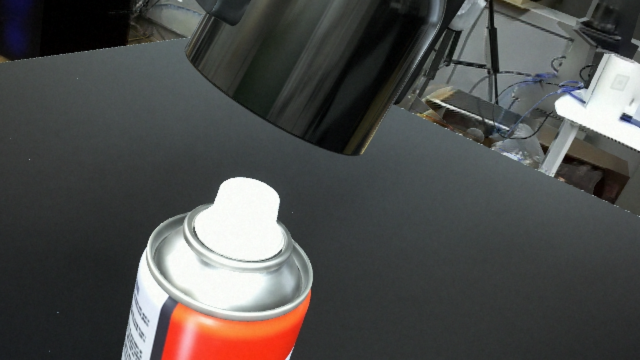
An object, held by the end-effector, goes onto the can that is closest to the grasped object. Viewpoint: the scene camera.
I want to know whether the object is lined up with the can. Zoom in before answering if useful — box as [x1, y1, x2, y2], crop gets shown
[120, 0, 410, 290]
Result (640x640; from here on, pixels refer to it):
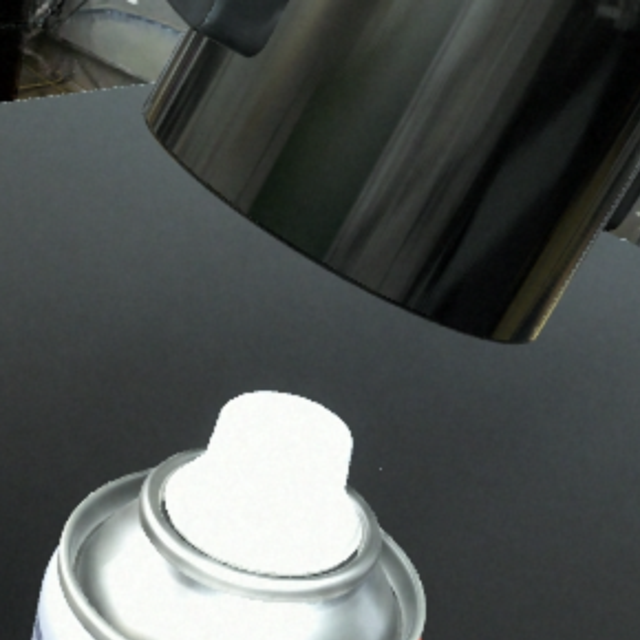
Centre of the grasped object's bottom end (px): (347, 218)
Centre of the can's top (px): (289, 423)
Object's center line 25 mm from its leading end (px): (455, 31)
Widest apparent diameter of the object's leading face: 455 px
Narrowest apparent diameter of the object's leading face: 96 px
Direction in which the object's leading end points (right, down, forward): [-0.51, 0.81, 0.28]
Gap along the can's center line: 29 mm
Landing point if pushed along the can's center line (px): (290, 423)
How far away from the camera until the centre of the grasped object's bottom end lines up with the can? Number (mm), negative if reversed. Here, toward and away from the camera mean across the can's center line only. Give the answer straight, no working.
0
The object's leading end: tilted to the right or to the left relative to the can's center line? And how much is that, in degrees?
Left, 14 degrees
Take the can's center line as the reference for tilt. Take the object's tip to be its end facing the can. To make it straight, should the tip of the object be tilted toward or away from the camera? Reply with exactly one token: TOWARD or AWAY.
AWAY
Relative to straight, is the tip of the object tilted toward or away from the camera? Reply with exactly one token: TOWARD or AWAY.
TOWARD
